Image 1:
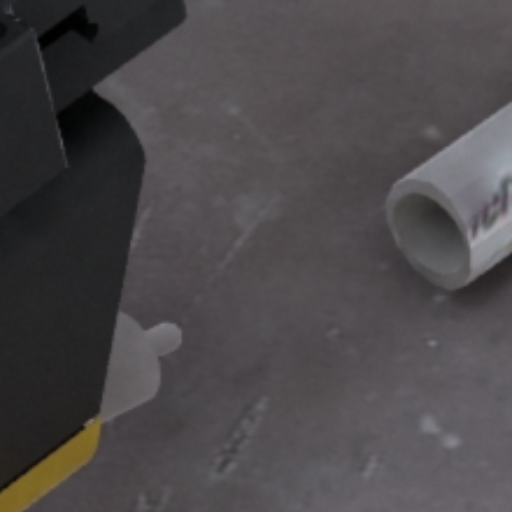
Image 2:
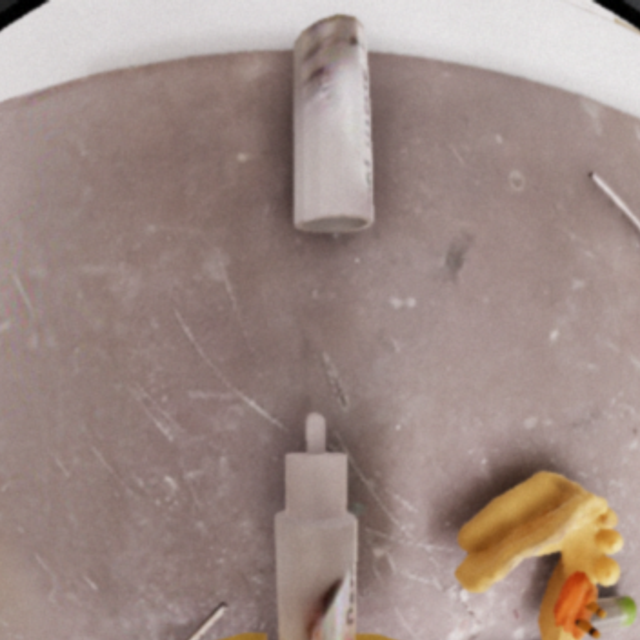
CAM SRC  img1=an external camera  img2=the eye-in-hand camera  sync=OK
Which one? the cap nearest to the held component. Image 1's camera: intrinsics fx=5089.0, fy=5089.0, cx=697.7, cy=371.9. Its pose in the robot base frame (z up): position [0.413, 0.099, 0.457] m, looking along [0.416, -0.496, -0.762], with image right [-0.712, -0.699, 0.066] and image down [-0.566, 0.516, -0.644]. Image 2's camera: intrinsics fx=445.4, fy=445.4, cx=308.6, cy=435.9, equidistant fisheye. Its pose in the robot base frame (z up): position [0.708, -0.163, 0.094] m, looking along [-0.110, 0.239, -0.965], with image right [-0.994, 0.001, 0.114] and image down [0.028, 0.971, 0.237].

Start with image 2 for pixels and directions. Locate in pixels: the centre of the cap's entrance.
[333, 224]
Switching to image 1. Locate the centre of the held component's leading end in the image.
[178, 331]
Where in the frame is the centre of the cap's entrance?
[429, 233]
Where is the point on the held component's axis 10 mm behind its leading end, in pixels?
[111, 363]
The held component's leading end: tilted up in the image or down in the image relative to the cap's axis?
Down
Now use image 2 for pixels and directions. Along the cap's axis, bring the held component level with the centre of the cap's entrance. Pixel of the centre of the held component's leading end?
[315, 215]
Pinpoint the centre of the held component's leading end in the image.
[315, 412]
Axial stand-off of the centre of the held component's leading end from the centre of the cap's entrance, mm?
35.3 mm
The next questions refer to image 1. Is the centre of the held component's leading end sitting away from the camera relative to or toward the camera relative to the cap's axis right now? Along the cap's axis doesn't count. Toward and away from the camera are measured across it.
Toward
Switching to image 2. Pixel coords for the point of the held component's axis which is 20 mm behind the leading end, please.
[316, 522]
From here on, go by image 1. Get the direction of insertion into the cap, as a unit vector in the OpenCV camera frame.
[0.70, -0.52, 0.49]
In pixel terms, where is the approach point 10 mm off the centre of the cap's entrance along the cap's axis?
[367, 276]
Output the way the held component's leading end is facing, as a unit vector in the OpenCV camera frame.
[0.68, -0.36, 0.64]
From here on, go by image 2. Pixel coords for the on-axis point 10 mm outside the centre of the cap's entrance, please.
[333, 274]
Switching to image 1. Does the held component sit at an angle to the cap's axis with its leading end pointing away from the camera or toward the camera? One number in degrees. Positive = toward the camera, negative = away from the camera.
-10.3
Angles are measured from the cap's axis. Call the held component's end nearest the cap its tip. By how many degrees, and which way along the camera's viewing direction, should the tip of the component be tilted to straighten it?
10.3° toward the camera
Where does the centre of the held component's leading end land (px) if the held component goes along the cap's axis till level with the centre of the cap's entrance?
[404, 174]
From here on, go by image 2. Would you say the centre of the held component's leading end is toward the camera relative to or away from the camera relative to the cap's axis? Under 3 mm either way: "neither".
Toward
